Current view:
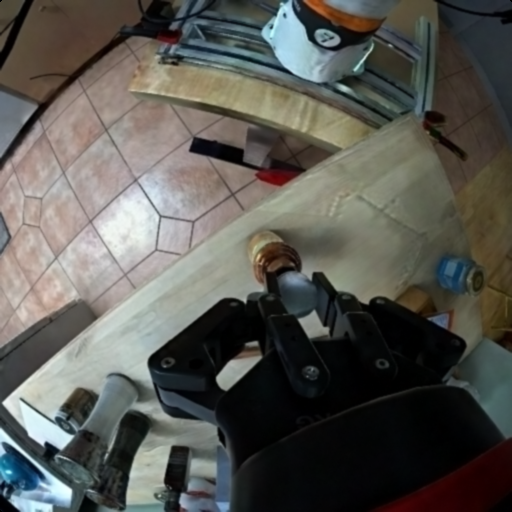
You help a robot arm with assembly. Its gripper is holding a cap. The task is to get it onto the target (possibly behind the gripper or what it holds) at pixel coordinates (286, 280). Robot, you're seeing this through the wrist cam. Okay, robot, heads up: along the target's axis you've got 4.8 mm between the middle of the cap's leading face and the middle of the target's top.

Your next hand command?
Swing the cap's rear end 6° down in the image, pivoting on its leading end. Move the cap 3.2 mm left and 6.9 mm up in the image. Then slide it straight on.
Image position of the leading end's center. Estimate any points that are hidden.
x=292, y=291
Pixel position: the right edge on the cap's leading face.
x=312, y=290
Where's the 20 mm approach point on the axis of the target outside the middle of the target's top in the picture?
x=292, y=289
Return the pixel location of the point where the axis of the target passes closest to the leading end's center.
x=288, y=282
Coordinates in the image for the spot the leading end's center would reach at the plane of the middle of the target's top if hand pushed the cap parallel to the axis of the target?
x=290, y=289
